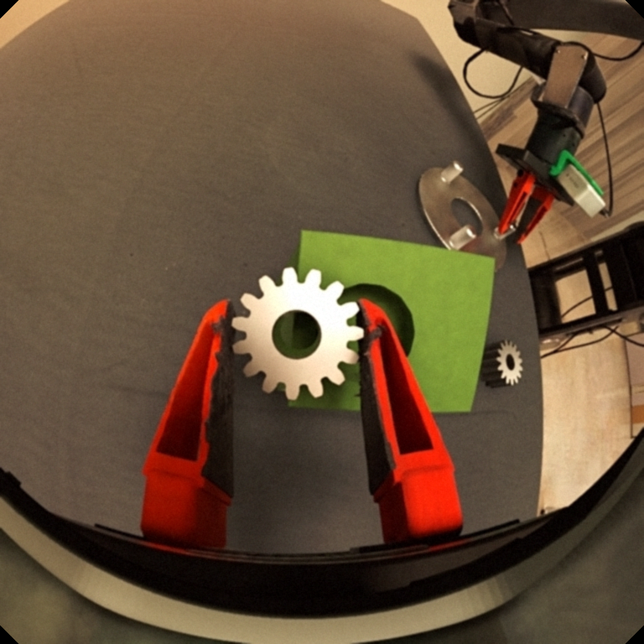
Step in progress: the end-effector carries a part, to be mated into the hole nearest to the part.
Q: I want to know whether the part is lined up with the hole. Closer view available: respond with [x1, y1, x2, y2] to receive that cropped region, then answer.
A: [130, 170, 470, 510]
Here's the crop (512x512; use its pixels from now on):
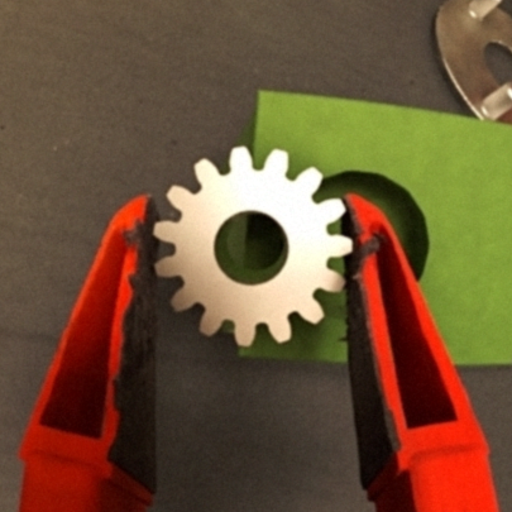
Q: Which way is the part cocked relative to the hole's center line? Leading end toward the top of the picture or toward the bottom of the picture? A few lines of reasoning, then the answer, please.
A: Leading end at [255, 242]
20 mm back along its center line: [252, 246]
If it were straight, that would be at [252, 258]
The difference has a component of 11.7 px toward the top of the picture
At about 4.51 px/mm, that's 11.7 / 4.51 = 2.6 mm
Its rear end leans asin(2.6 / 20) = 7° that way, so its leading end points toward the bottom of the picture
So: Down
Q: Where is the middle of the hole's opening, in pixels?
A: [356, 247]
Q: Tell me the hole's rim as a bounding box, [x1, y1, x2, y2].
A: [280, 170, 428, 320]
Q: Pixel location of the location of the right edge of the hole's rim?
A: [429, 246]
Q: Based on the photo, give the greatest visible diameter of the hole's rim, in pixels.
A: 152 px
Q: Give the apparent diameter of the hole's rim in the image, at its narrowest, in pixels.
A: 145 px
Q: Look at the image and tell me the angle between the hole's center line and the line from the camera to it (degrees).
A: 15 degrees
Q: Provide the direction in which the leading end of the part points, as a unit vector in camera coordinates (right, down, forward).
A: [-0.04, -0.02, 1.00]
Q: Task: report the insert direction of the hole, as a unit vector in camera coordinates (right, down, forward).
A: [-0.04, -0.15, 0.99]
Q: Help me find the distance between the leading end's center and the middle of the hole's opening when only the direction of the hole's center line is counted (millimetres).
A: 9.0 mm
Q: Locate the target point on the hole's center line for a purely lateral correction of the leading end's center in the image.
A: [362, 254]
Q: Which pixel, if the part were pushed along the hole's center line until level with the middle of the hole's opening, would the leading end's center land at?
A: [256, 236]
